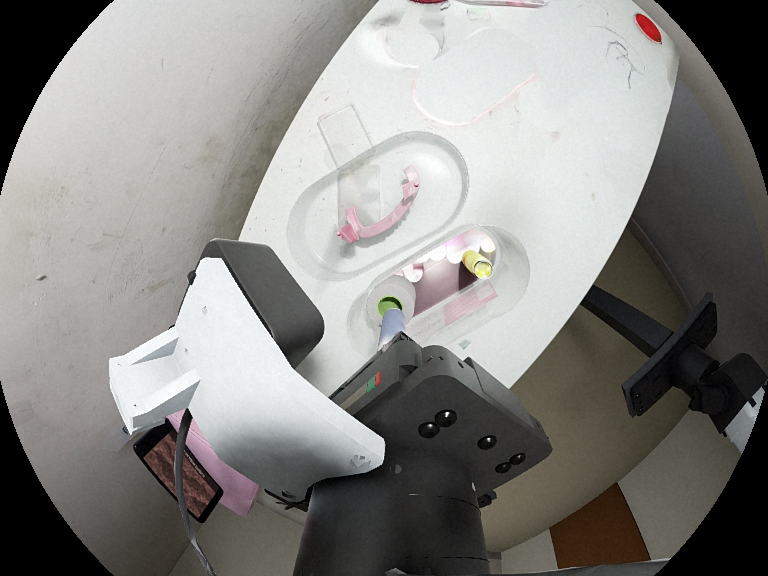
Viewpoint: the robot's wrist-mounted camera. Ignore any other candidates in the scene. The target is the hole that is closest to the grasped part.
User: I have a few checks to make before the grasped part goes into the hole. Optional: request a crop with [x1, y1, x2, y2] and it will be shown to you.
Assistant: [350, 270, 450, 370]
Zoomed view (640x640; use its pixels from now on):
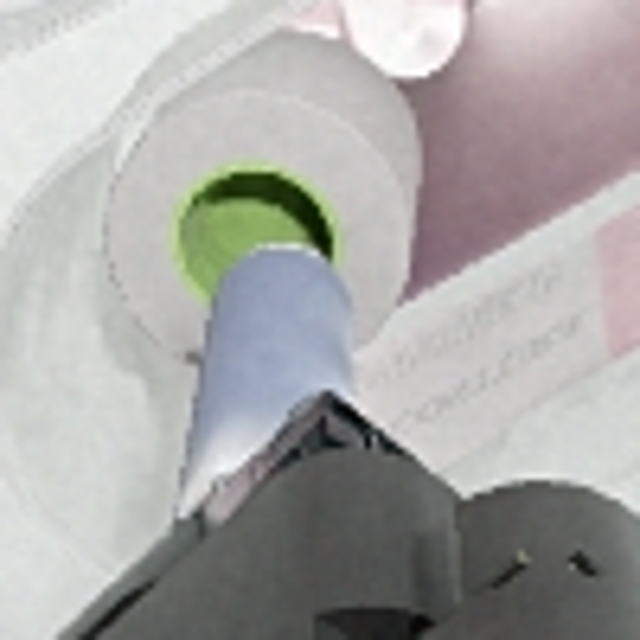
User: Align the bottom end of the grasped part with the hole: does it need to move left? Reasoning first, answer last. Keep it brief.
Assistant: Leading end at (283, 294), hole at (255, 243)
Gap along the axis ≈ 14.8 mm
Pushed straight in, it lands at (296, 252)
Its miss has a component of 41.0 px right
Scale that way ≈ 7.63 px/mm
Offset = 41.0 / 7.63 = 5.4 mm
Final answer: Yes
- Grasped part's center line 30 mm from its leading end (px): (272, 402)
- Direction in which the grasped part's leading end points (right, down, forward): [0.08, -0.29, 0.95]
